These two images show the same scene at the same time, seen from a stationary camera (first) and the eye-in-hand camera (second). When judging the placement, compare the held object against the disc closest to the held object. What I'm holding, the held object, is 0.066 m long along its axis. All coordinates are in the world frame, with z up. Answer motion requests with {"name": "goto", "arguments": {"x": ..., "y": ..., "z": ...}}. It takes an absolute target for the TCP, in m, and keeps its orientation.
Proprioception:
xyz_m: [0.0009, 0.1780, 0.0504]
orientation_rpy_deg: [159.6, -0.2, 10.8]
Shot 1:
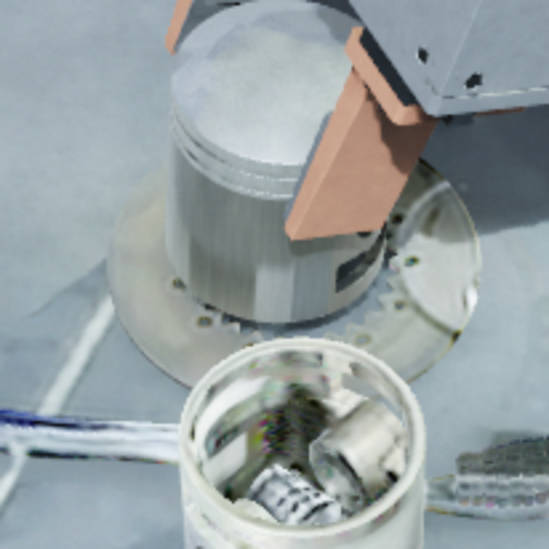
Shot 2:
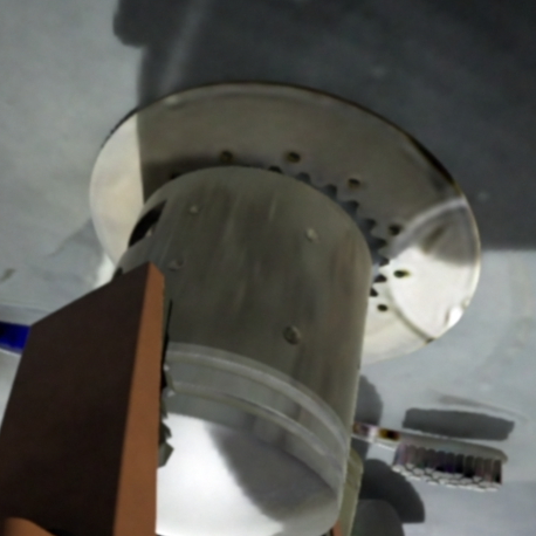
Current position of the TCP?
[0.0009, 0.1780, 0.0504]
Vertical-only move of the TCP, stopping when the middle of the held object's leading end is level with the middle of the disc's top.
{"name": "goto", "arguments": {"x": 0.0009, "y": 0.1780, "z": 0.0442}}
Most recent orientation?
[159.6, -0.2, 10.8]
